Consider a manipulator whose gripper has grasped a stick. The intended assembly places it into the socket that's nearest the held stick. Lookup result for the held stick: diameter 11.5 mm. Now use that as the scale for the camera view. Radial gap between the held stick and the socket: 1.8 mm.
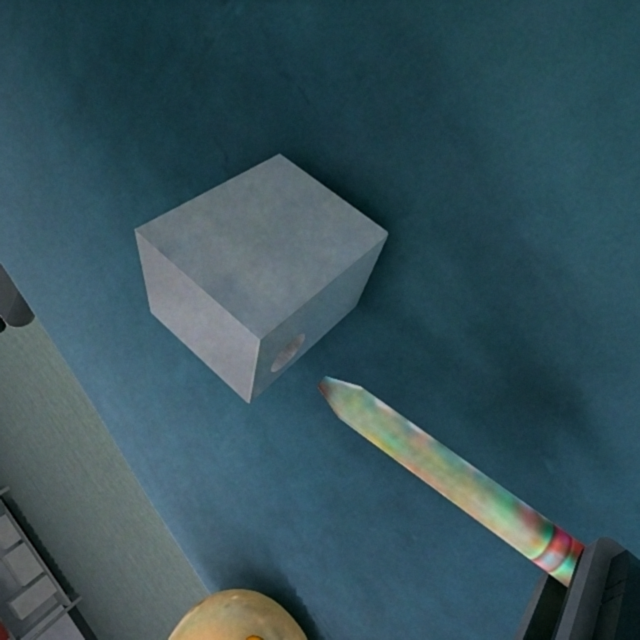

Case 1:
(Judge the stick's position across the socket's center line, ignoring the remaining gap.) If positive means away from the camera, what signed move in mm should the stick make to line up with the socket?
-4.5 mm
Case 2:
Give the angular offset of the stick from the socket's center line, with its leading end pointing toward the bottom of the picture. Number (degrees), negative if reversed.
5
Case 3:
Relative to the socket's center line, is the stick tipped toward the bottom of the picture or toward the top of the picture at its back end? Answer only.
up
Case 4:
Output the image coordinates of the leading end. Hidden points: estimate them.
(321, 381)
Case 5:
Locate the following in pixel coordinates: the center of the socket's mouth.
(288, 352)
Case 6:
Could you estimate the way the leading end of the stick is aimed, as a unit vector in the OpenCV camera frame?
[-0.80, -0.55, 0.25]
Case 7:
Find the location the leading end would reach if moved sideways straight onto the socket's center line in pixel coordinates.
(319, 380)
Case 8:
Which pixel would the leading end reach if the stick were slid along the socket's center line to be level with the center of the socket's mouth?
(291, 355)
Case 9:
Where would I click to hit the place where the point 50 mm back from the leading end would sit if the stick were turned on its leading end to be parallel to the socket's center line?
(453, 496)
